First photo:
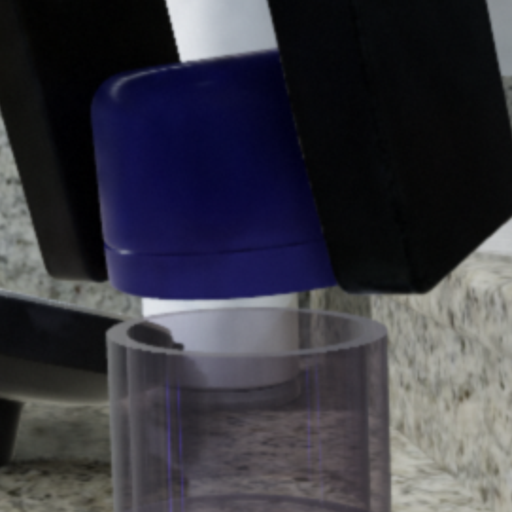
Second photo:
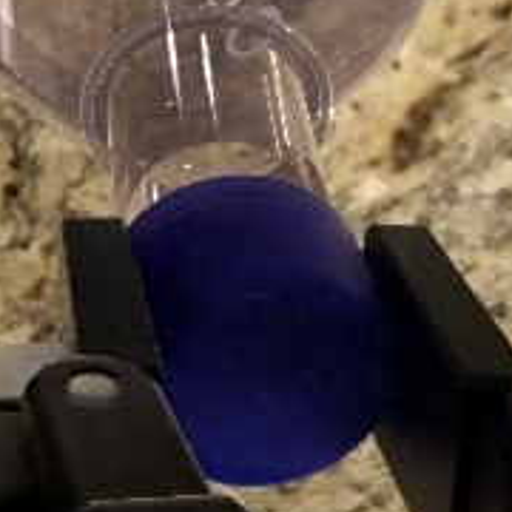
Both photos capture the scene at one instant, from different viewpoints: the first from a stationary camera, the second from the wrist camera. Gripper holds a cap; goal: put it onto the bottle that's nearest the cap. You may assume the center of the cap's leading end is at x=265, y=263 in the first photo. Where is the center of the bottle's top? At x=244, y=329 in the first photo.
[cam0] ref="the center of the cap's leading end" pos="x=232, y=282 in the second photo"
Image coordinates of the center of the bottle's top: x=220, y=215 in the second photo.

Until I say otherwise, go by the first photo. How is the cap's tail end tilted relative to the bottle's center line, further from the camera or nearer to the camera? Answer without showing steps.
nearer
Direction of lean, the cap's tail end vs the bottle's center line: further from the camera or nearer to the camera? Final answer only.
nearer
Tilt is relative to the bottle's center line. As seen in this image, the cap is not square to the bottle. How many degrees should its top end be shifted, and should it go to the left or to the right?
5.3 degrees, to the right
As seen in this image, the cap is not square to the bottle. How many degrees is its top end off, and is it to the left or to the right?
5.3 degrees, to the left
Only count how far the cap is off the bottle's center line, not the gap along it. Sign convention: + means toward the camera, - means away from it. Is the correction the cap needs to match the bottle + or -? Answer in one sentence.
The correction is +.
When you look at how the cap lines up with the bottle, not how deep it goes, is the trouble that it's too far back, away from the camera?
Yes
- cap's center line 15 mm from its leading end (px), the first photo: x=245, y=107
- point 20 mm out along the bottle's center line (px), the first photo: x=237, y=109
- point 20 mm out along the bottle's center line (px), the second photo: x=239, y=336
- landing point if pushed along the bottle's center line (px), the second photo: x=228, y=252
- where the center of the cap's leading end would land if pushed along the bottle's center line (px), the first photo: x=266, y=319
